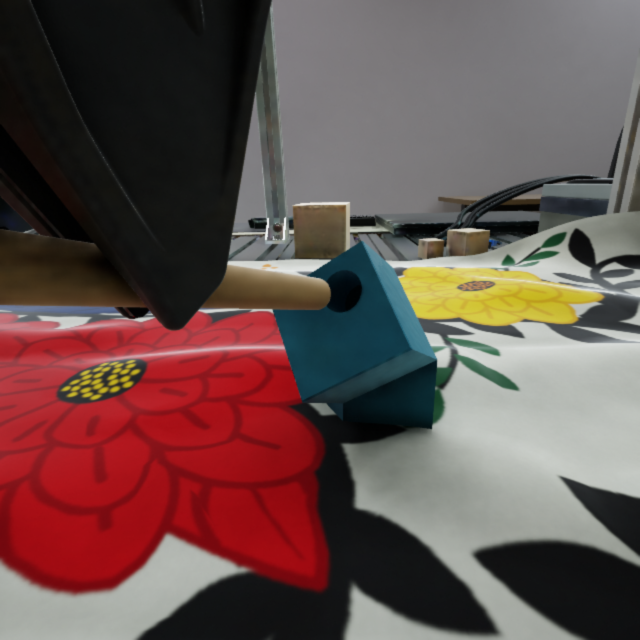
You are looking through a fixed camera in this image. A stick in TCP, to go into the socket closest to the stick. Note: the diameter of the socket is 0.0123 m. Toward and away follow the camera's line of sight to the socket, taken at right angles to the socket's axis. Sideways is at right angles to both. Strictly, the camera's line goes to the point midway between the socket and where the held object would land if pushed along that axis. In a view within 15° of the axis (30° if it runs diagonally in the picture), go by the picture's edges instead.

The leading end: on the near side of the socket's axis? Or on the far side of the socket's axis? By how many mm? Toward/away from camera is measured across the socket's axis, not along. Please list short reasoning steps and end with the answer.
Leading end at (318, 294), socket at (341, 291)
Gap along the axis ≈ 15.2 mm
Pushed straight in, it lands at (345, 307)
Its miss has a component of 10.5 px to the near side
Scale that way ≈ 3.09 px/mm
Offset = 10.5 / 3.09 = 3.4 mm
Answer: near side, 3.4 mm

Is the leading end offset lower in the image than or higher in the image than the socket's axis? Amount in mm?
lower, 3.6 mm

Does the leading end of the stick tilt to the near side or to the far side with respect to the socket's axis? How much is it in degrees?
far side, 5°

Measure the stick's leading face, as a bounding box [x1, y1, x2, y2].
[304, 278, 332, 310]

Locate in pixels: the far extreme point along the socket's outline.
(325, 282)

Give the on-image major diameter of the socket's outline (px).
44 px

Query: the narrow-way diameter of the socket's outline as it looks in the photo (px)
38 px

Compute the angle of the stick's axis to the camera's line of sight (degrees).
30°

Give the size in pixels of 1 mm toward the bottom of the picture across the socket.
3.6

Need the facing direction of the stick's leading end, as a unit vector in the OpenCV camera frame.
[0.50, -0.01, 0.87]

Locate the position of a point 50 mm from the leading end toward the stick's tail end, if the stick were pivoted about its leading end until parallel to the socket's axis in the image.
(138, 207)
